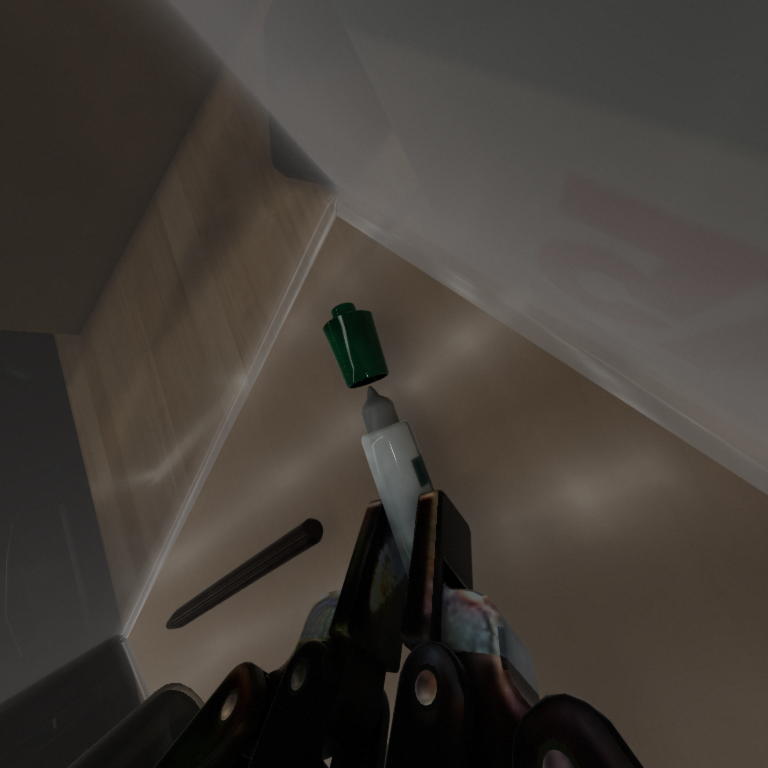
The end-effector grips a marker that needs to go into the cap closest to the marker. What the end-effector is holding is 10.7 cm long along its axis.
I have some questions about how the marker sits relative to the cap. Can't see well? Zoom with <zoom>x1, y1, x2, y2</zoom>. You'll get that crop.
<zoom>290, 350, 450, 510</zoom>
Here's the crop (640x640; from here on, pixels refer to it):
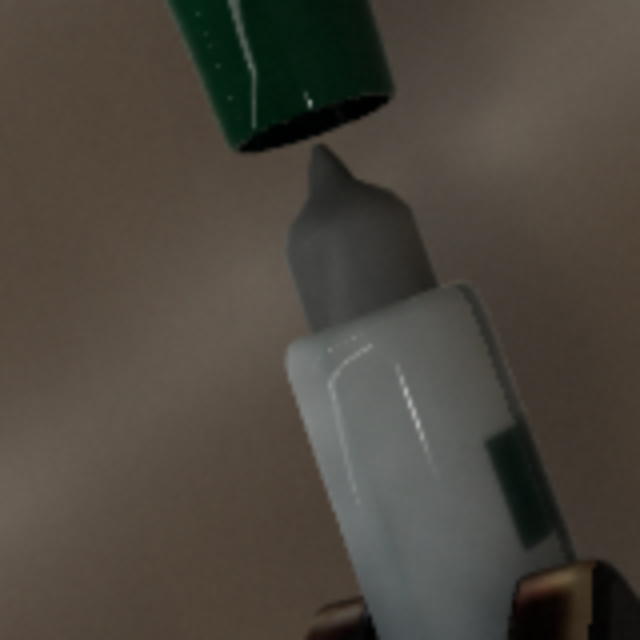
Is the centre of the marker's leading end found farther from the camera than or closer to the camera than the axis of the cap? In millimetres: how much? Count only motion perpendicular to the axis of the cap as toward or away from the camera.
Can't tell exactly from this view: somewhere between 0.0 mm and 10.0 mm farther. A closer look or another angle would help.
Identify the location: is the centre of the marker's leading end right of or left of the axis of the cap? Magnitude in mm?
Left, 0.4 mm
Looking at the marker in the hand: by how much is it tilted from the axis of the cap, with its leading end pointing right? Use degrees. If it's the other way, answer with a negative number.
0
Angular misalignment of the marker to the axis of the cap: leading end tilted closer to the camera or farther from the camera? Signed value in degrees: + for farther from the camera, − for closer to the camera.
1
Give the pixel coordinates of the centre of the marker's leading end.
x=317, y=144
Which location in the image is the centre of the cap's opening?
x=315, y=123
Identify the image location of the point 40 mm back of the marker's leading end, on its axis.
x=480, y=601
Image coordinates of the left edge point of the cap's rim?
x=238, y=151
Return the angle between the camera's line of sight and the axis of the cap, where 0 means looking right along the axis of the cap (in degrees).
81°
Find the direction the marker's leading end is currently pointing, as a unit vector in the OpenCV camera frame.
[-0.34, -0.93, 0.14]
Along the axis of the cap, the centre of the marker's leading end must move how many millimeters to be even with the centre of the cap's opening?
1.4 mm
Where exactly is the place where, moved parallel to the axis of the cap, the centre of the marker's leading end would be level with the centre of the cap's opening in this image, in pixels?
x=311, y=129
